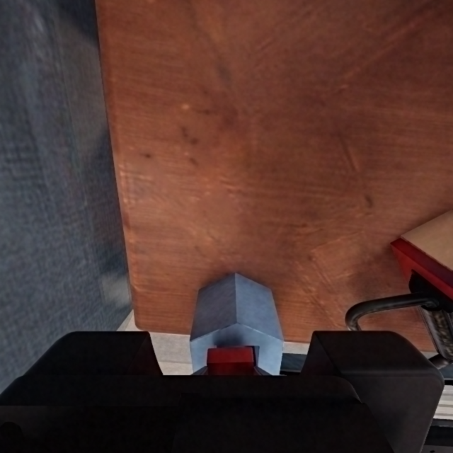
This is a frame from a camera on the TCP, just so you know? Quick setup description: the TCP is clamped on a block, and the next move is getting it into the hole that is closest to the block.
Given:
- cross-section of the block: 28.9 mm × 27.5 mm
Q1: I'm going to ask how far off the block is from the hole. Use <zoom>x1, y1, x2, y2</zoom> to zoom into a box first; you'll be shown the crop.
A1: <zoom>170, 280, 280, 390</zoom>
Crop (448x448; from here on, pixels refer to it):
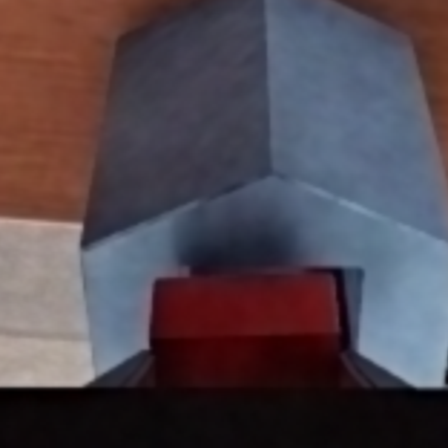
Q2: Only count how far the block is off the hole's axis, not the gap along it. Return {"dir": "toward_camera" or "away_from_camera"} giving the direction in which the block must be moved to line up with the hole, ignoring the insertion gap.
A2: {"dir": "away_from_camera"}
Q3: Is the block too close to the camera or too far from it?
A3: Too close
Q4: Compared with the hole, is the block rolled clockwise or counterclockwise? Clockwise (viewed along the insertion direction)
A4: counterclockwise
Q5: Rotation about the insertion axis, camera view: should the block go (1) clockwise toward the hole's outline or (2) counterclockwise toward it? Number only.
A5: 1
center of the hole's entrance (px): (270, 324)
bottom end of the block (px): (247, 328)
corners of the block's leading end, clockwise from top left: (153, 275), (333, 269), (335, 377), (168, 382)
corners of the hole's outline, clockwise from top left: (177, 266), (364, 267), (355, 378), (183, 377)
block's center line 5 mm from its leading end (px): (247, 358)
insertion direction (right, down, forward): [0.01, -0.43, 0.90]
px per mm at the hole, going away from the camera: 3.7
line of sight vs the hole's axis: 57°
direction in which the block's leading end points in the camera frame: [0.01, -0.42, 0.91]
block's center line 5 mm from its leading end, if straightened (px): (247, 359)
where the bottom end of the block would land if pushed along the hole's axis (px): (247, 295)
